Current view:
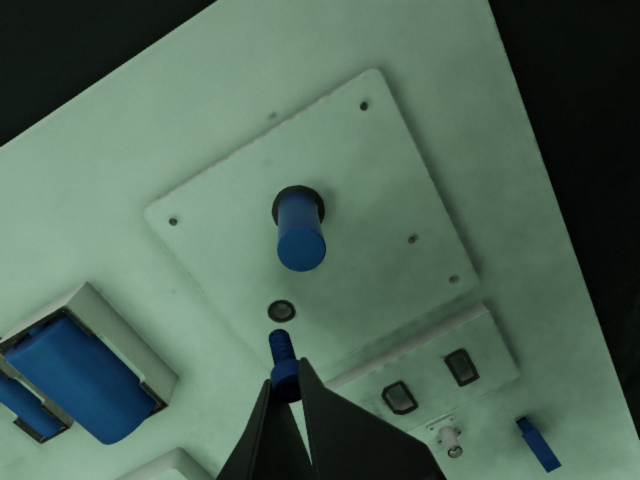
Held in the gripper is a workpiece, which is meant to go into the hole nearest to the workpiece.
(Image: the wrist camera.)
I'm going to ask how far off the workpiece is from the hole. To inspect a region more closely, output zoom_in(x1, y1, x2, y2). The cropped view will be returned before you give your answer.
zoom_in(190, 250, 350, 410)
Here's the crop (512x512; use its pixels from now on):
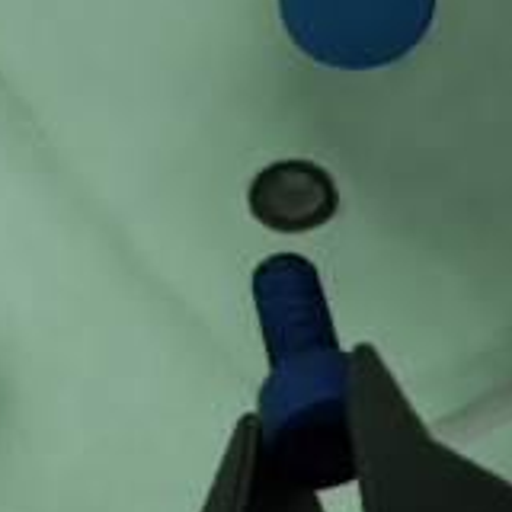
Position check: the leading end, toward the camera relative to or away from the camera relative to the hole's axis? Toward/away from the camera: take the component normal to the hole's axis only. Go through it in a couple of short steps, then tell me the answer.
Leading end at (284,278), hole at (293,197)
Gap along the axis ≈ 29.2 mm
Pushed straight in, it lands at (285,155)
Its miss has a component of 41.9 px toward the camera
Scale that way ≈ 5.99 px/mm
Offset = 41.9 / 5.99 = 7.0 mm
Answer: Toward
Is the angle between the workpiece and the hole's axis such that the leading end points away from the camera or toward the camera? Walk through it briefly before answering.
Leading end at (284,278)
20 mm back along its center line: (314,392)
If it were straight, that would be at (283,390)
The difference has a component of 4.5 px away from the camera
At about 7.35 px/mm, that's 4.5 / 7.35 = 0.6 mm
Its rear end leans asin(0.6 / 20) = 2° that way, so its leading end points toward the camera
Answer: Toward
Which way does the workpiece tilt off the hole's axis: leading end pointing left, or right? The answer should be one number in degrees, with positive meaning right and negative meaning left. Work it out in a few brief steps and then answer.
Leading end at (284,278)
20 mm back along its center line: (314,392)
If it were straight, that would be at (283,390)
The difference has a component of 30.9 px right
At about 9.24 px/mm, that's 30.9 / 9.24 = 3.3 mm
Its rear end leans asin(3.3 / 20) = 9° that way, so its leading end points left
Answer: -9
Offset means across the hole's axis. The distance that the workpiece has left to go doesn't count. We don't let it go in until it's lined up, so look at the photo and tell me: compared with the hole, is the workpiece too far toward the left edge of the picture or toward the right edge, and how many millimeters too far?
Toward the left edge, 1.1 mm
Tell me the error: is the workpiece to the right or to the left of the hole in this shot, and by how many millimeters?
To the left, 1.1 millimeters
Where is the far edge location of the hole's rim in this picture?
(293,222)
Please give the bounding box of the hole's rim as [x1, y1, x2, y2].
[263, 171, 322, 222]
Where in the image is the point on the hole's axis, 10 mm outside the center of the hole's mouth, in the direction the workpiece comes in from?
(293,236)
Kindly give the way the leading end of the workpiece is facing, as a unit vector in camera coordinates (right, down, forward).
[-0.25, -0.41, 0.88]
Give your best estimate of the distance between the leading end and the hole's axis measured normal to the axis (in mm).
7.1 mm
